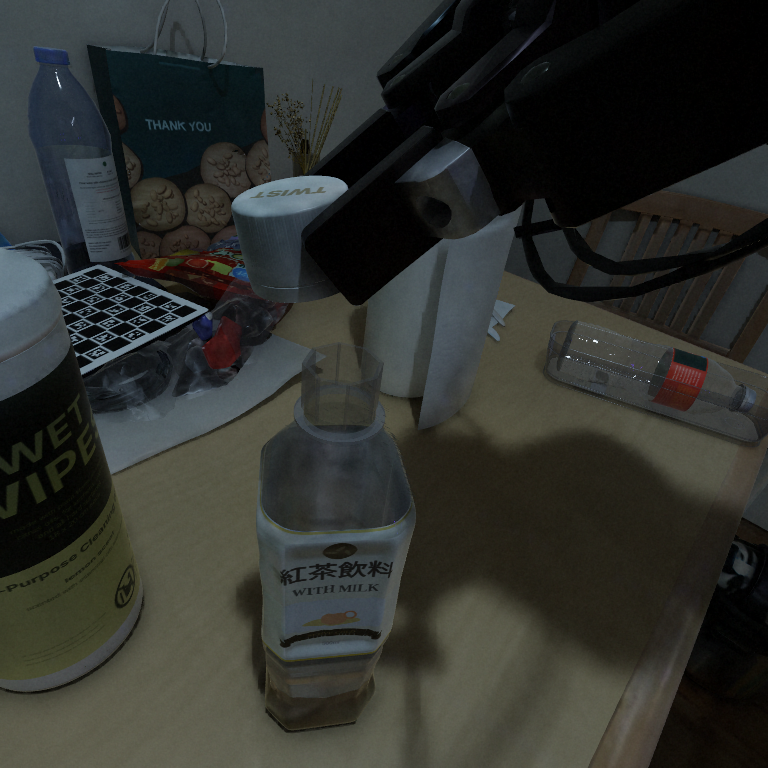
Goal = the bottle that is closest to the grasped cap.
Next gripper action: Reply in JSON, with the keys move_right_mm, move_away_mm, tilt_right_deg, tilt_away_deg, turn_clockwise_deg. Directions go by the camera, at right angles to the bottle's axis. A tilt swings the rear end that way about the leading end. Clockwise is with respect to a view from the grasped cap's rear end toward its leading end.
{"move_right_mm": 11.7, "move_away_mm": 6.5, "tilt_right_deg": 13, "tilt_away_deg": 3, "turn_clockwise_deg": 0}

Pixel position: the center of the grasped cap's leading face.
[308, 273]

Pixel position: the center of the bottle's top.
[343, 362]

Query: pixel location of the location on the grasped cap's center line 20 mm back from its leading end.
[291, 199]

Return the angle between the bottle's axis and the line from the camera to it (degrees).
58°

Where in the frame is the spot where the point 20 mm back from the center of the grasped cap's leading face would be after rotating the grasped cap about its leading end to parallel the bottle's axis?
[311, 197]

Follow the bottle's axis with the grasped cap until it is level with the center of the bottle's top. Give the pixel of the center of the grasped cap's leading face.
[306, 371]

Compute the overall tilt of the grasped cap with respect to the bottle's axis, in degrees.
14°
